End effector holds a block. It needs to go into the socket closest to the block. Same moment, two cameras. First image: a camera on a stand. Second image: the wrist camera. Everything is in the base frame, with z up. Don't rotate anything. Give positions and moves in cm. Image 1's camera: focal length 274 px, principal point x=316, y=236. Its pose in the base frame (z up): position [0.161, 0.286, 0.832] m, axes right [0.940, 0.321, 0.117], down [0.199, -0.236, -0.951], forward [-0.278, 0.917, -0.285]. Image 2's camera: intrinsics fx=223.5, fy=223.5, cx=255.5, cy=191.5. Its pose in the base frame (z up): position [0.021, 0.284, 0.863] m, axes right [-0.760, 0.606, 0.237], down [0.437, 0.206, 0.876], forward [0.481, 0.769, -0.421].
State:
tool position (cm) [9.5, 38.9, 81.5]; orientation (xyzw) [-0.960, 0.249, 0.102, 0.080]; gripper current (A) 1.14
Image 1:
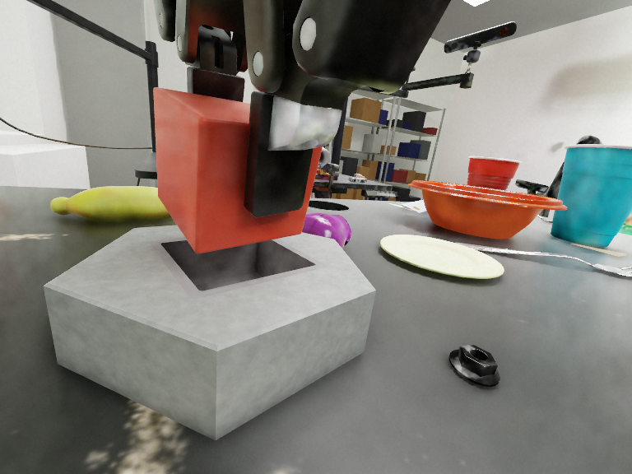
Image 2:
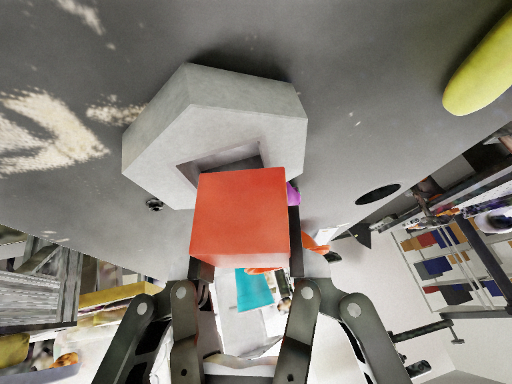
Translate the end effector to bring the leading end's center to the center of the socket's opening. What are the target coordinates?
[10.3, 38.3, 80.1]
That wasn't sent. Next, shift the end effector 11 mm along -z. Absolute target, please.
[9.5, 38.9, 80.4]
